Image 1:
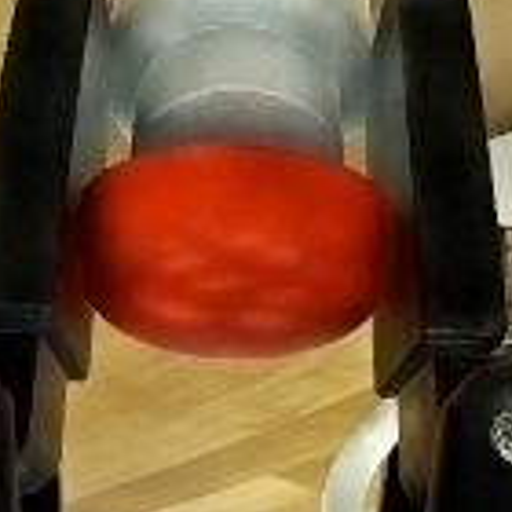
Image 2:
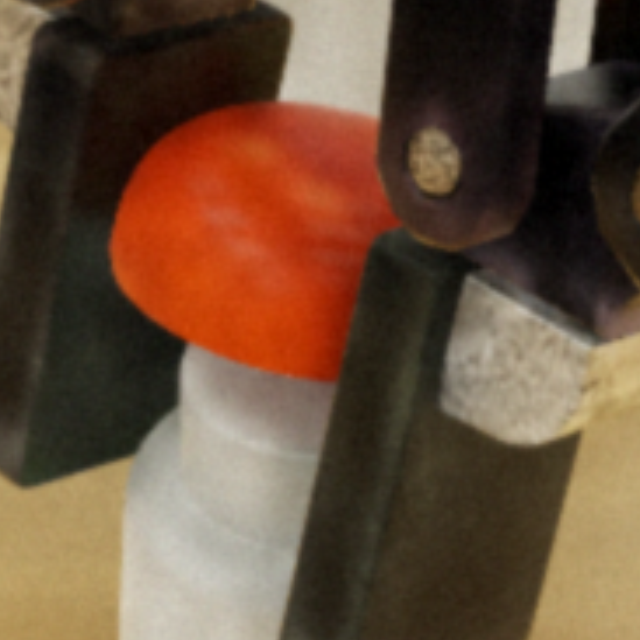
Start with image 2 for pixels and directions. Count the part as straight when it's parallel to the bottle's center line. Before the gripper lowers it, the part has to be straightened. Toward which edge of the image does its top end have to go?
Left
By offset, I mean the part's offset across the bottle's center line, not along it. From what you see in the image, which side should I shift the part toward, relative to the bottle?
The right
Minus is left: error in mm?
-1.6 mm
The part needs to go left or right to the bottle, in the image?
Right
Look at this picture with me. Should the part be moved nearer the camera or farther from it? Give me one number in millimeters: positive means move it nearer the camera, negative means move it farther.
-1.8 mm
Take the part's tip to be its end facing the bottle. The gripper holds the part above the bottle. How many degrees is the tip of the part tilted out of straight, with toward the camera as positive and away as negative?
+9°
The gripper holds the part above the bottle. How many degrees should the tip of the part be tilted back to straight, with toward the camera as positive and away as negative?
-9°
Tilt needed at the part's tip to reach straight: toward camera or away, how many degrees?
Away, 9°
